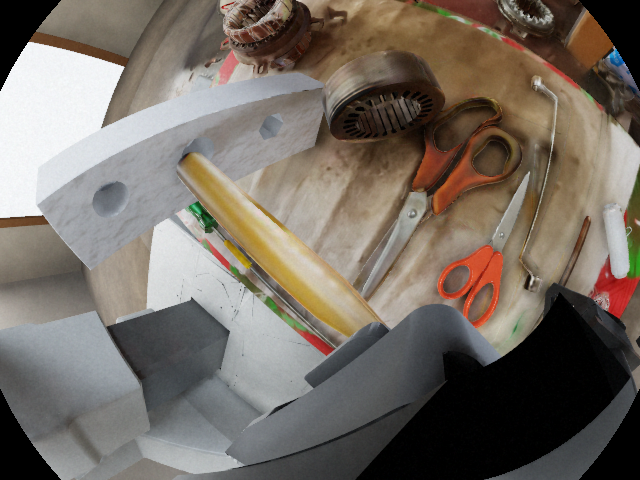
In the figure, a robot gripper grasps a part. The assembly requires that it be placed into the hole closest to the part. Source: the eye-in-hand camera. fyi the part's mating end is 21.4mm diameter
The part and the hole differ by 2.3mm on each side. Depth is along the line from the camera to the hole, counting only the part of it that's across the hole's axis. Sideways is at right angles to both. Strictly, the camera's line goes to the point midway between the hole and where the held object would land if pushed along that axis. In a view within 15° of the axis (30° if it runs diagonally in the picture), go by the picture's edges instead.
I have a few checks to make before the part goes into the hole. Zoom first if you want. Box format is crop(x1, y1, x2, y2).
crop(120, 90, 290, 260)
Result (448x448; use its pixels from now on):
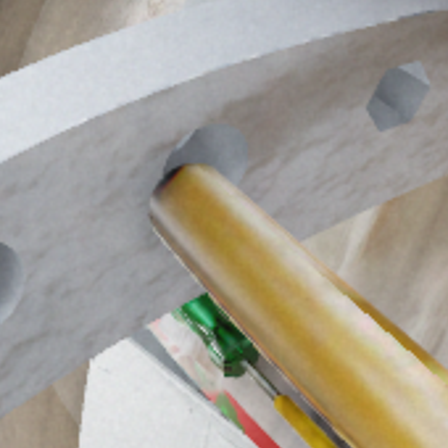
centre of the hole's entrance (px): (206, 169)
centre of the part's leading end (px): (180, 195)
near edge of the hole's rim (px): (180, 140)
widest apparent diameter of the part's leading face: 79 px
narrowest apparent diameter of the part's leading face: 55 px
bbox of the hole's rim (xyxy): [161, 123, 248, 213]
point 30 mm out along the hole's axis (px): (263, 228)
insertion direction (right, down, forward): [-0.72, -0.65, 0.25]
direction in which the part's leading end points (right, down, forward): [-0.73, -0.64, 0.23]
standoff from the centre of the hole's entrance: 7.0 mm
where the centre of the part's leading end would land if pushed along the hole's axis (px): (169, 182)
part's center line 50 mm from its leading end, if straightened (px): (289, 315)
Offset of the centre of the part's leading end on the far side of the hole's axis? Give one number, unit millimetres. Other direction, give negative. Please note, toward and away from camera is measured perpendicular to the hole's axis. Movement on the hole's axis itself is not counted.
-5.8
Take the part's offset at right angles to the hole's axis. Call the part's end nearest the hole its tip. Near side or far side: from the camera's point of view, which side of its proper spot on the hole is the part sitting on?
Near side
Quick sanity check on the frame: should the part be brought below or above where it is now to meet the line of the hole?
Above
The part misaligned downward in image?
Yes
